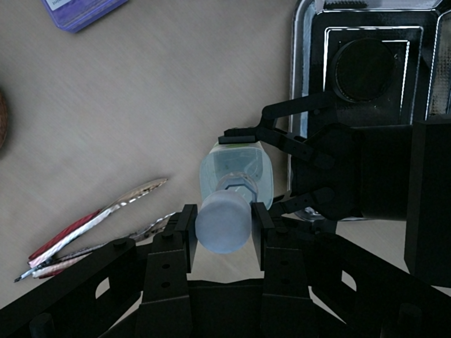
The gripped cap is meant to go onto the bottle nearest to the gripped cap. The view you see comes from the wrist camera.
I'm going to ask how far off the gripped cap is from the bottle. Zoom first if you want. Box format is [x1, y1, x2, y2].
[170, 180, 300, 310]
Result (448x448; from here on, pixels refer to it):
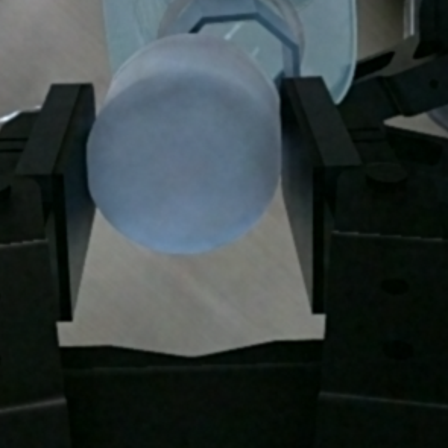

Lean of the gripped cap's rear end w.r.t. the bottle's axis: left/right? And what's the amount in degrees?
2° left

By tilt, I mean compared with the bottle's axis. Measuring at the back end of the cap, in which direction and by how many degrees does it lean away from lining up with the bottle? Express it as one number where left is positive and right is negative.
+2°

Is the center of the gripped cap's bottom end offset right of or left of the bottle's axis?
left

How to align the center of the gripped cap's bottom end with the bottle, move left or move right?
right

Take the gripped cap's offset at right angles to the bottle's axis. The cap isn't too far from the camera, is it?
Yes, it is.

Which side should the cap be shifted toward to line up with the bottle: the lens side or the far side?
the lens side

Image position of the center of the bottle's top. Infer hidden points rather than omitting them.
(234, 78)

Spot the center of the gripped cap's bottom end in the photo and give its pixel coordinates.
(192, 117)

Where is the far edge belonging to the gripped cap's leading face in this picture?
(207, 198)

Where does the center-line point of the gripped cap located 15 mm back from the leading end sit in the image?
(193, 153)

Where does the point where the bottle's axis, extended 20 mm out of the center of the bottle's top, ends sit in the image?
(245, 118)

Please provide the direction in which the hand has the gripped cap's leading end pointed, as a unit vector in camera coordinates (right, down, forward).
[-0.01, -0.22, 0.97]

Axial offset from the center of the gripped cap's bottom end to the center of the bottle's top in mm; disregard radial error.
13 mm

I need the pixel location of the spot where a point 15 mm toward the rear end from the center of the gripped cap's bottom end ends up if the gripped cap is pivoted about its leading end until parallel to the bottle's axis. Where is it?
(195, 153)

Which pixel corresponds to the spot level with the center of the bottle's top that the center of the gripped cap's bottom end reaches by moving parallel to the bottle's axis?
(189, 92)
